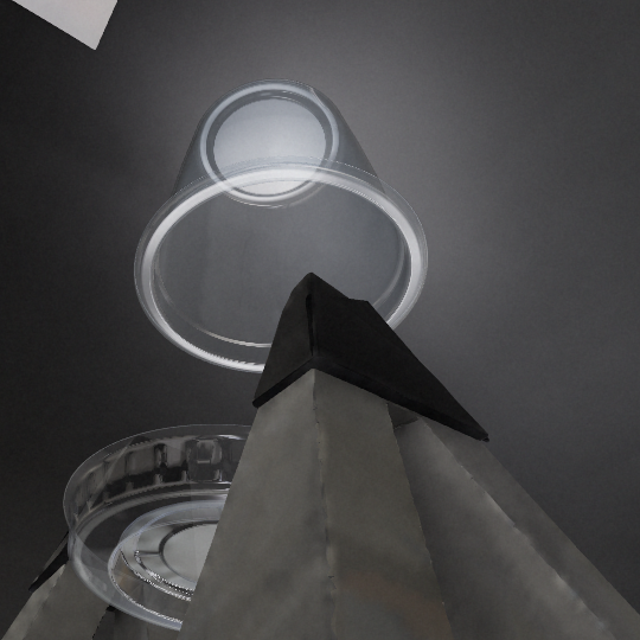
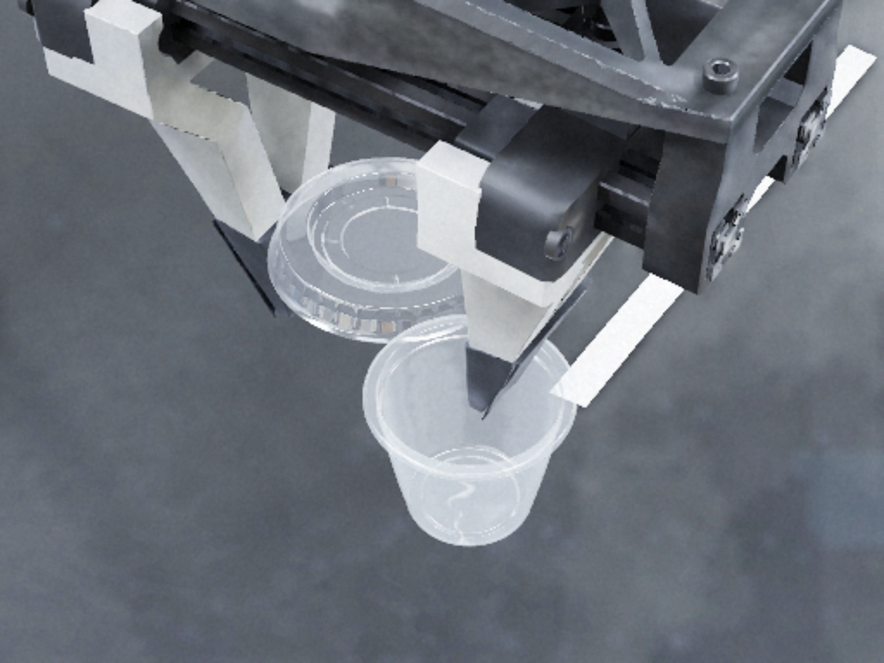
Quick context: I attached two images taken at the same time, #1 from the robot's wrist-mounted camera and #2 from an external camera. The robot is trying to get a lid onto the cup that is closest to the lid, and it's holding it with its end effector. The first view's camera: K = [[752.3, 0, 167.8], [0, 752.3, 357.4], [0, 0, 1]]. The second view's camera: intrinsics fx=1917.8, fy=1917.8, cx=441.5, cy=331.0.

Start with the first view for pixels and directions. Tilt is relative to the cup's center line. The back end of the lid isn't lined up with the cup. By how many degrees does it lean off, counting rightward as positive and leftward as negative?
-3°
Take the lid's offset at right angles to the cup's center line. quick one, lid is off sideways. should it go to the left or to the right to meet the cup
to the right
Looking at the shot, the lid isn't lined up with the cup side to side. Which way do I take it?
Right
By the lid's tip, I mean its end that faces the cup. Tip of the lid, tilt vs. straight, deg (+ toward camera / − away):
-2°
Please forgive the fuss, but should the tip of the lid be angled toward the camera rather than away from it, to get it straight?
Yes
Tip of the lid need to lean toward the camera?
Yes
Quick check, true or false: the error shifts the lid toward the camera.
False
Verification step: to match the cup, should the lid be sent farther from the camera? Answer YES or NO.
NO
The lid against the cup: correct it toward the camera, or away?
toward the camera
